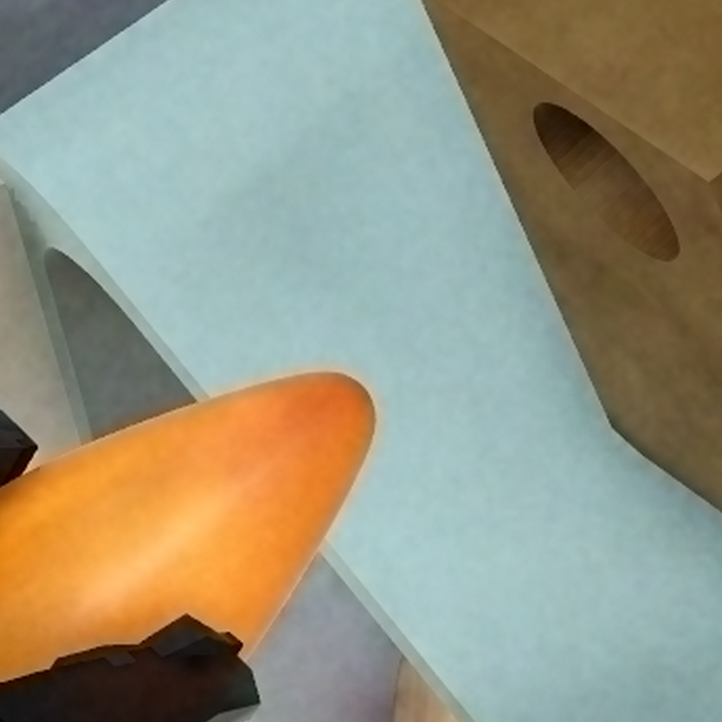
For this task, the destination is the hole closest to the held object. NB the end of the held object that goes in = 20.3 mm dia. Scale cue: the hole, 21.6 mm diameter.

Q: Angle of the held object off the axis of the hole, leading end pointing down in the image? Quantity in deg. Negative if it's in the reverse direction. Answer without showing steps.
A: +3
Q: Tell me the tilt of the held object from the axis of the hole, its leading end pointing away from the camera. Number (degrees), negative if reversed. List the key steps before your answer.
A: If it were straight, the held object would be seen about 76° from end-on
It's seen about 79° from end-on
Its tail end leans 79 - 76 = 3° farther from the camera, so its leading end points closer to the camera
=> -3
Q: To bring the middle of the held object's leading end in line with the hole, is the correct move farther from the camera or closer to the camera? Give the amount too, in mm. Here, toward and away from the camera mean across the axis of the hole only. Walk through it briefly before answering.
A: Leading end at (365, 388), hole at (605, 182)
Gap along the axis ≈ 34.6 mm
Pushed straight in, it lands at (606, 169)
Its miss has a component of 9.2 px closer to the camera
Scale that way ≈ 2.79 px/mm
Offset = 9.2 / 2.79 = 3.3 mm
=> farther, 3.3 mm
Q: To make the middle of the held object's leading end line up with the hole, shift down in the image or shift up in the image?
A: down
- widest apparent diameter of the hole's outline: 208 px
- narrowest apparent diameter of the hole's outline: 60 px
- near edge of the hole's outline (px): (628, 161)
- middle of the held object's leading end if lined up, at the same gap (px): (366, 400)
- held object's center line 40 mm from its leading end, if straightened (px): (77, 650)
